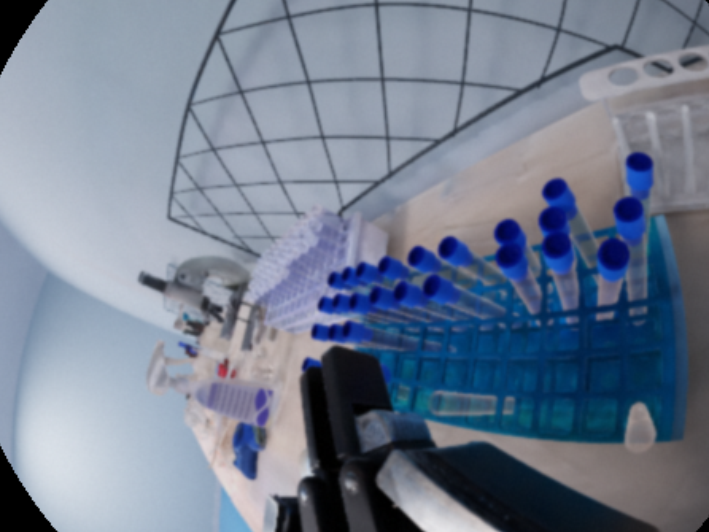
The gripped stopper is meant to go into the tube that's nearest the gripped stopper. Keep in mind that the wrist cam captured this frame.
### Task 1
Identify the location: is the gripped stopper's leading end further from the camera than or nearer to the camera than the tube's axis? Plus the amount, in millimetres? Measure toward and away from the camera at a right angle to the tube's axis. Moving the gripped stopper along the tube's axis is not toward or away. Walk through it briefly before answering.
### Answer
Leading end at x=382, y=374, tube at x=437, y=402
Gap along the axis ≈ 34.7 mm
Pushed straight in, it lands at x=434, y=383
Its miss has a component of 5.2 px further from the camera
Scale that way ≈ 1.64 px/mm
Offset = 5.2 / 1.64 = 3.2 mm
Final answer: further, 3.2 mm
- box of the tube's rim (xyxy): [428, 392, 445, 412]
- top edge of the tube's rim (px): x=438, y=392
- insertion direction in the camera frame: [0.74, 0.39, 0.54]
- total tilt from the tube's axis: 14°
